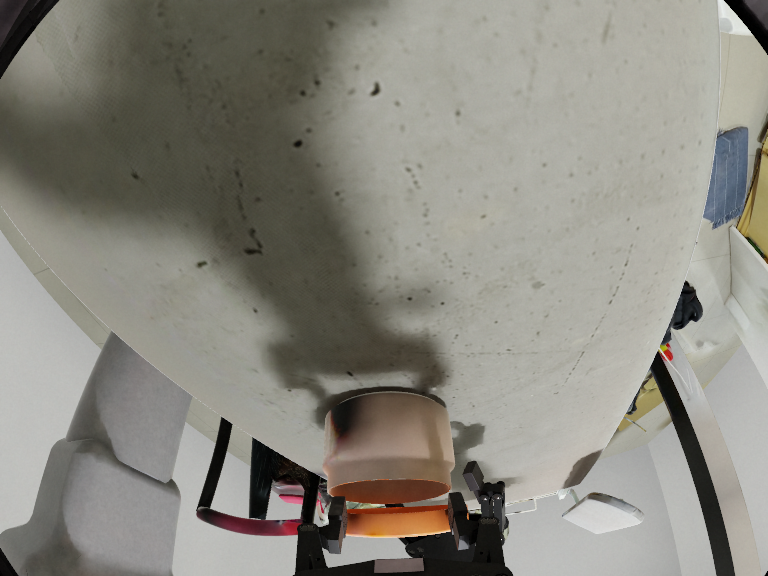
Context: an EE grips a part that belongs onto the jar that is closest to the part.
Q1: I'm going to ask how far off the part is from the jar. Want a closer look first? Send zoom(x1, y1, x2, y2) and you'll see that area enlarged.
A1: zoom(240, 326, 490, 576)
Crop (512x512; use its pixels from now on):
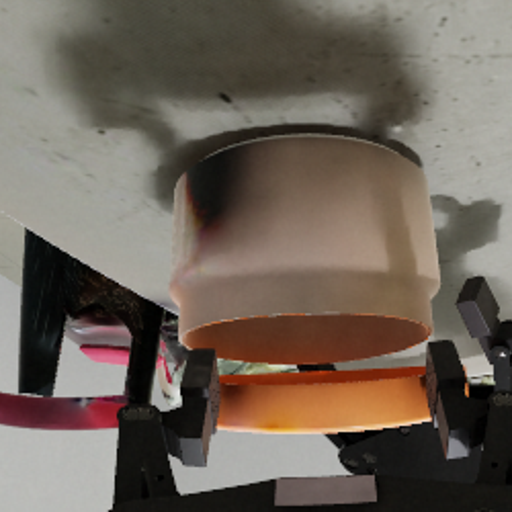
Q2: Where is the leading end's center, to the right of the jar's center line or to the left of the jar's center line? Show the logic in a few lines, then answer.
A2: Leading end at (325, 376), jar at (306, 342)
Gap along the axis ≈ 12.0 mm
Pushed straight on, it lands at (323, 342)
Its miss has a component of 17.5 px to the right
Scale that way ≈ 3.07 px/mm
Offset = 17.5 / 3.07 = 5.7 mm
Answer: right
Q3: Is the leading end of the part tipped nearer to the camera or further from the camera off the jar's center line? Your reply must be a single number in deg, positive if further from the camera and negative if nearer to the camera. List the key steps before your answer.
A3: If it were straight, the part would be seen about 81° from end-on
It's seen about 93° from end-on
Its back end leans 93 - 81 = 12° further from the camera, so its leading end points nearer to the camera
Answer: -12
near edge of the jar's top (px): (303, 312)
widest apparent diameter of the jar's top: 255 px
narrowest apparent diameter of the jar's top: 52 px
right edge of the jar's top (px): (433, 334)
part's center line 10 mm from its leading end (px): (326, 405)
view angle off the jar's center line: 78°
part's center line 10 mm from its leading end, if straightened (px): (326, 405)
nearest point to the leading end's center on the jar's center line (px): (307, 377)
